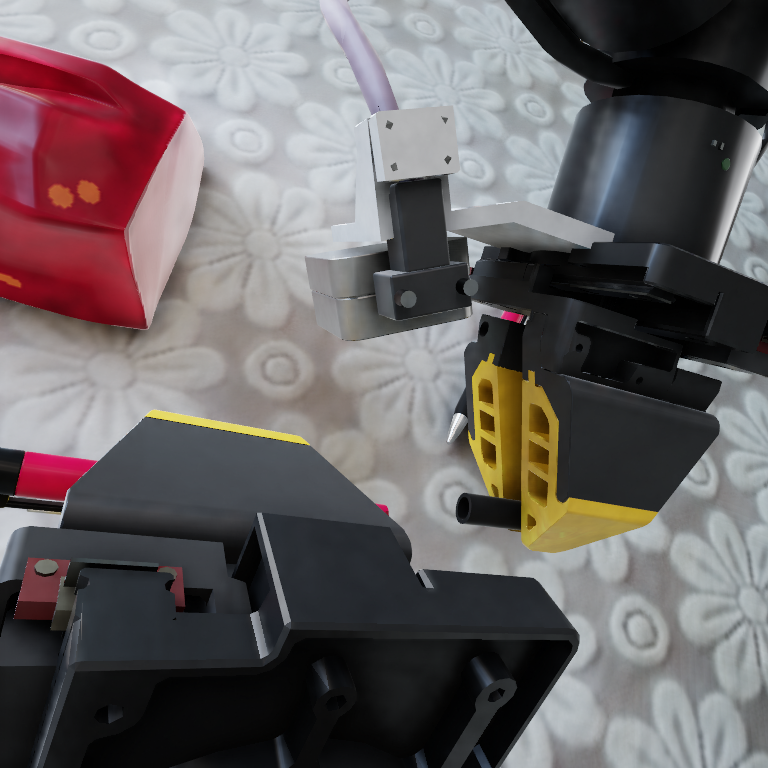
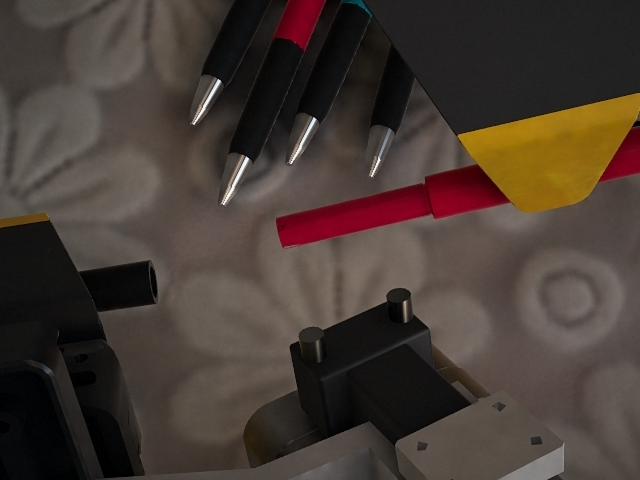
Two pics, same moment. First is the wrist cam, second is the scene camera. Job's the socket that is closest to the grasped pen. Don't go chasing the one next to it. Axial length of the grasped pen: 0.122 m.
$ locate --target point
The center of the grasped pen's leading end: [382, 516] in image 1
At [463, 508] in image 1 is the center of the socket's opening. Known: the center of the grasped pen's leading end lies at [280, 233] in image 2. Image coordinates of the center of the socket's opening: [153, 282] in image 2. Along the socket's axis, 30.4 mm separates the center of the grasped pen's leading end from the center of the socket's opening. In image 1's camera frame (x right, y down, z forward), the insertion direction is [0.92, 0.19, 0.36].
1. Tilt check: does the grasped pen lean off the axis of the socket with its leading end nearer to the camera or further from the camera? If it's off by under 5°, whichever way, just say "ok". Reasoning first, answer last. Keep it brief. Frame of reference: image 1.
Leading end at [382, 516]
50 mm back along its center line: [225, 497]
If it were straight, that would be at [220, 498]
The difference has a component of 3.3 px nearer to the camera
At about 0.49 px/mm, that's 3.3 / 0.49 = 6.7 mm
Its back end leans asin(6.7 / 50) = 8° that way, so its leading end points further from the camera
=> further

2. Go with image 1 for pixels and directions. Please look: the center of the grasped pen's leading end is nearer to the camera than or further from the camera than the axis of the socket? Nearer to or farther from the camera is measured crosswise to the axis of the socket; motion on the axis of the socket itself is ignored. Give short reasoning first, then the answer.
Image 1: leading end at [382, 516], socket at [463, 508]
Image 2: leading end at [280, 233], socket at [153, 282]
Let g be the gap along the axis, d the offset away from image 1's camera, and s the offset downward in image 1
s ≈ 5.9 mm
In image 1 it looks 24.5 mm out along the axis: 0.86 g + 0.51 d - 0.01 s = 24.5
In image 2 it looks -6.7 mm across the axis (down is positive): 0.57 d - 0.82 s = -6.7
Solving: g = 30.5 mm, d = -3.3 mm
=> nearer
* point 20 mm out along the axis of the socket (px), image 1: [410, 501]
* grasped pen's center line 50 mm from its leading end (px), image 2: [495, 183]
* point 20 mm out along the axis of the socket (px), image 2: [239, 269]
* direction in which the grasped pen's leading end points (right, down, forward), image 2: [-0.97, 0.22, 0.12]
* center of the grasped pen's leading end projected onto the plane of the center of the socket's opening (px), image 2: [149, 253]
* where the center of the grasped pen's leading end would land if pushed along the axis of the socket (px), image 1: [466, 526]
